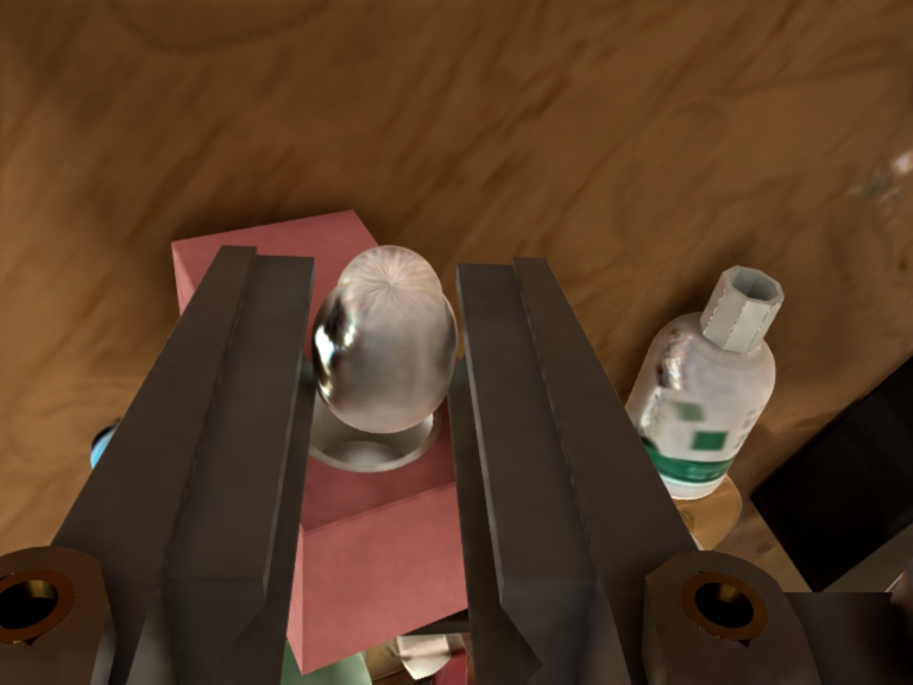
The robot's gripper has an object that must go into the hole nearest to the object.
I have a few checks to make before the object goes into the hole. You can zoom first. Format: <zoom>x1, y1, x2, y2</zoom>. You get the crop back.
<zoom>80, 120, 570, 610</zoom>
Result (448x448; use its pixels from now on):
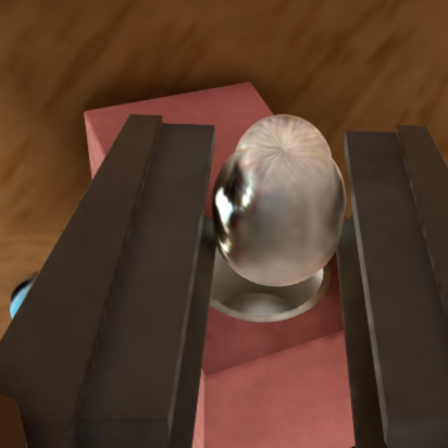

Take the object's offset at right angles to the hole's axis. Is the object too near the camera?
Yes

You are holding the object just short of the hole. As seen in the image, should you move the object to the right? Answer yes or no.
No

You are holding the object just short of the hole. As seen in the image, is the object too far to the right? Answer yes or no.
Yes

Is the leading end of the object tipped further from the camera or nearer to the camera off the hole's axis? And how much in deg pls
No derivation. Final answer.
Further, 26.7°

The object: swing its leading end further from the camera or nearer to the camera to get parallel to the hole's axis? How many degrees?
Nearer, 26.7°

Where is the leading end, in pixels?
[277, 230]

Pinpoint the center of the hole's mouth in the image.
[261, 268]

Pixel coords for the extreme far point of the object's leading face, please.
[281, 174]

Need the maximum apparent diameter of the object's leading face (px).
123 px

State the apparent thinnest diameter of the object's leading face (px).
114 px

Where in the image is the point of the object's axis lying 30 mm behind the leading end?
[288, 151]

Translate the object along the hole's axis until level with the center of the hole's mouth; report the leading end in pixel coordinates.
[273, 275]

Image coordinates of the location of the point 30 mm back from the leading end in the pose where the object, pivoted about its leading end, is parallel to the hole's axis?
[291, 68]

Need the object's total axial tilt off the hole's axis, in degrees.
26.7°
